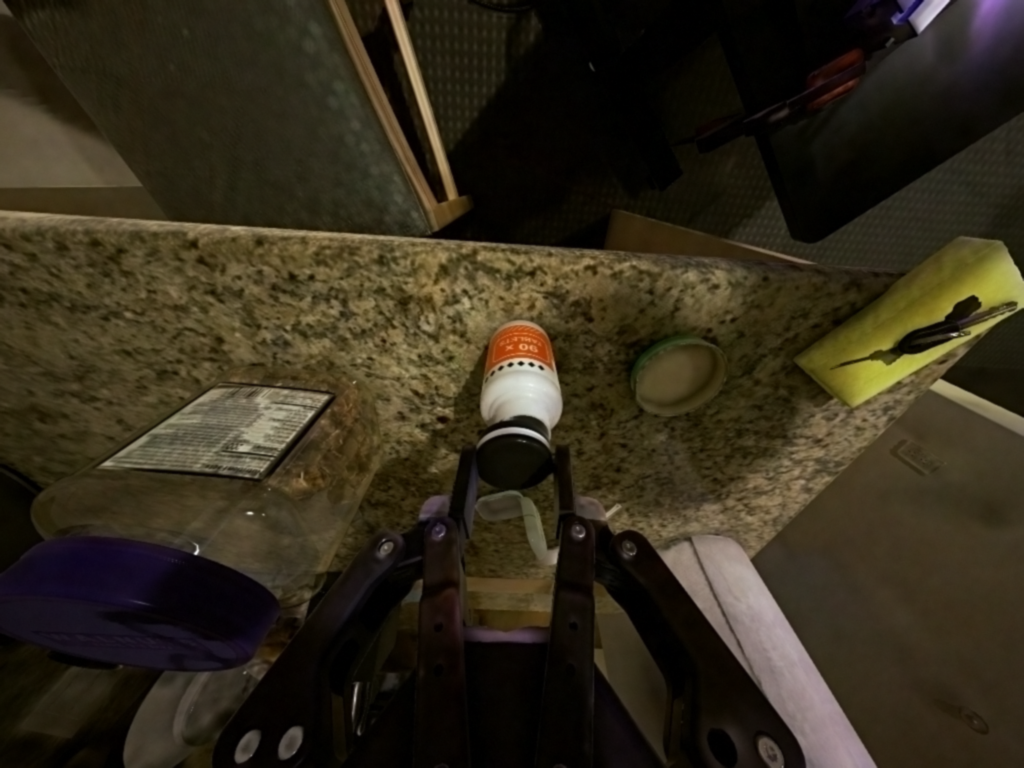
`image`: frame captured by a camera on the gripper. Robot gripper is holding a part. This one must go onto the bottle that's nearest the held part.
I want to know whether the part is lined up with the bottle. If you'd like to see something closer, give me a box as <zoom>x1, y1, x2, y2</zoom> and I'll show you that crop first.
<zoom>440, 370, 580, 510</zoom>
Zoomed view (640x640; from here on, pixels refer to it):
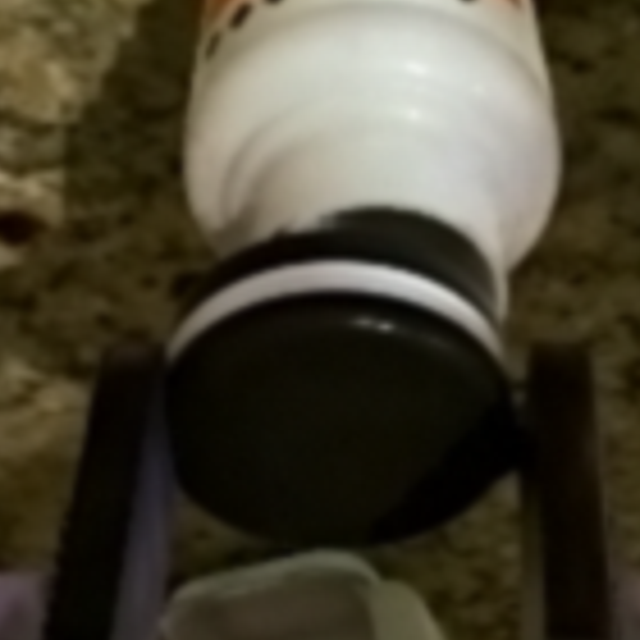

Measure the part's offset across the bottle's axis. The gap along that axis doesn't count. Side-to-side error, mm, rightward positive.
-4.7 mm

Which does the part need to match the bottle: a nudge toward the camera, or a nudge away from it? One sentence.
It needs a nudge toward the camera.

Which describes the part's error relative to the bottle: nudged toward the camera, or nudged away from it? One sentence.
It's nudged away from the camera.

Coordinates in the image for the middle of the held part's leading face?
[335, 352]

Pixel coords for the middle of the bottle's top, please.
[374, 300]

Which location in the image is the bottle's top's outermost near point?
[374, 197]

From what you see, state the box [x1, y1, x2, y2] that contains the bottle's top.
[241, 198, 507, 392]

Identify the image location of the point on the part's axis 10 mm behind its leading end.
[335, 418]

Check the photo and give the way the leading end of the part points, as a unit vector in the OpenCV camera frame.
[0.00, -0.58, 0.82]

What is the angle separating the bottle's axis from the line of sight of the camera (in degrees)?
44°

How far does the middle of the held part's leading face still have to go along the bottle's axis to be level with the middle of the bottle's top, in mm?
3.3 mm

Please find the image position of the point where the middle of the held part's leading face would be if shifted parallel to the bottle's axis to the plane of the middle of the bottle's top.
[335, 332]
